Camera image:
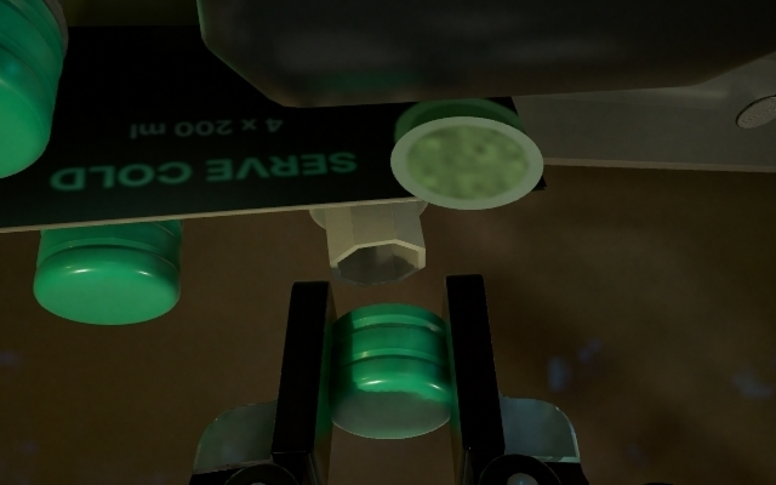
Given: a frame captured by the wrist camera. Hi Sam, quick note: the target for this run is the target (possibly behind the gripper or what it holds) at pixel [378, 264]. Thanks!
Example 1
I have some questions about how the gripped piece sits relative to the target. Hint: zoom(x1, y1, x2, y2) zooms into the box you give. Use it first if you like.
zoom(230, 140, 540, 450)
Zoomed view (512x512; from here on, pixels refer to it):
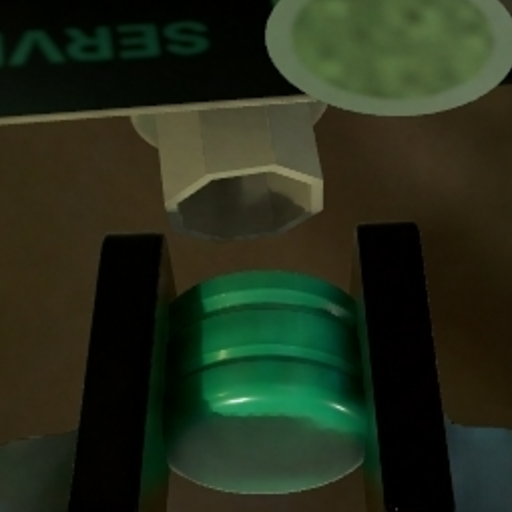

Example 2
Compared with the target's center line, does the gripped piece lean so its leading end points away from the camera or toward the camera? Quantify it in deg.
Away, 13°

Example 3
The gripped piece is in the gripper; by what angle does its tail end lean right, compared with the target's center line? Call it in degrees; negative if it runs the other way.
-6

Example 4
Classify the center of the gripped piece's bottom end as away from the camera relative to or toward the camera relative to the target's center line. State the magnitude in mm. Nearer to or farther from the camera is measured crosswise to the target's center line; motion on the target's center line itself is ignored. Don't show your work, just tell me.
Away, 9.4 mm

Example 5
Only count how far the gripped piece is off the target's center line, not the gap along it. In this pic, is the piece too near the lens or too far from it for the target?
Too far
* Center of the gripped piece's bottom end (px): (262, 328)
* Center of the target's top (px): (246, 206)
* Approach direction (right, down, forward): [-0.14, -0.86, 0.48]
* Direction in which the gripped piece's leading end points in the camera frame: [-0.02, -0.75, 0.66]
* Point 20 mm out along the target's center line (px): (269, 363)
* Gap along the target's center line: 12.3 mm
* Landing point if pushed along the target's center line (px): (249, 239)
